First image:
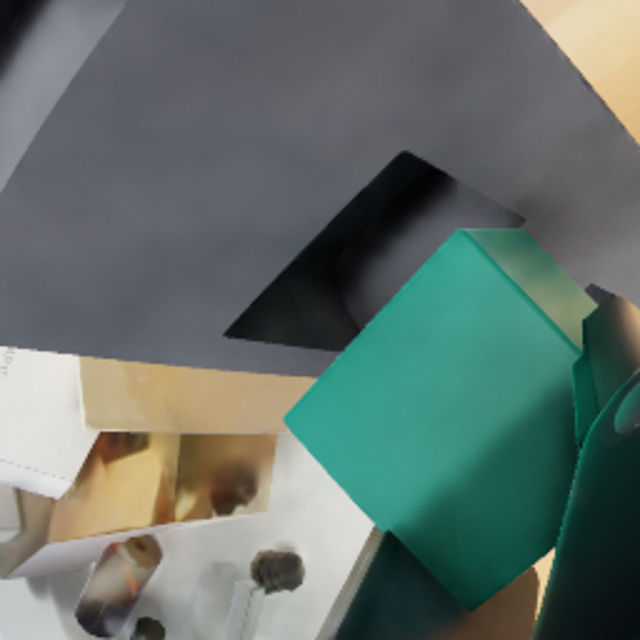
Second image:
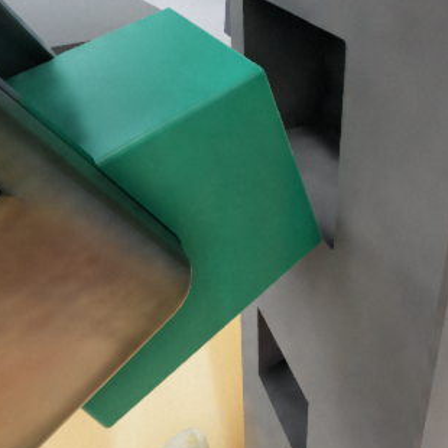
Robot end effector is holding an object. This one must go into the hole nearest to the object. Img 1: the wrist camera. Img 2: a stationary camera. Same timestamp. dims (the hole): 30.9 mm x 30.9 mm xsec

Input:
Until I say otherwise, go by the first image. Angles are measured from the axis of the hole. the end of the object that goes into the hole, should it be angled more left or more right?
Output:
right
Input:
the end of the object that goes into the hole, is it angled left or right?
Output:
left
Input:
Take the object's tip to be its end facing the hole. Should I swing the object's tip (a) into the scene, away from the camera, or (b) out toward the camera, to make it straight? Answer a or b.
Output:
a
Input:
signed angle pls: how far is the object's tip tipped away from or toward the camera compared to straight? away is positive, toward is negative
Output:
-15°
